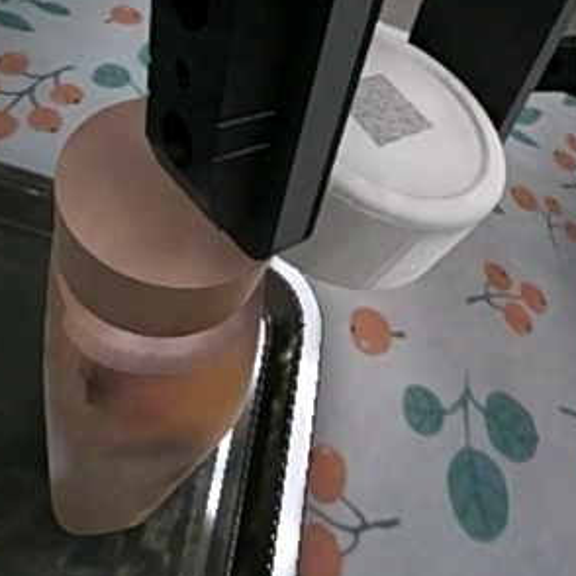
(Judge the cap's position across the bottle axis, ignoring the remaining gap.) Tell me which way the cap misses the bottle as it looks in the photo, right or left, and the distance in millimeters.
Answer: Right, 22 millimeters
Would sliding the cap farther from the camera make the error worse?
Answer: Yes
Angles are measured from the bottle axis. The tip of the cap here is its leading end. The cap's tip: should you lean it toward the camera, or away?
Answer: away
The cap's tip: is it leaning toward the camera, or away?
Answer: toward
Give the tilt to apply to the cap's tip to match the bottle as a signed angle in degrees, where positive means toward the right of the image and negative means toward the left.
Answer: +2.7°
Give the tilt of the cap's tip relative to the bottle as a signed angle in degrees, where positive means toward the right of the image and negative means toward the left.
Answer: -2.7°
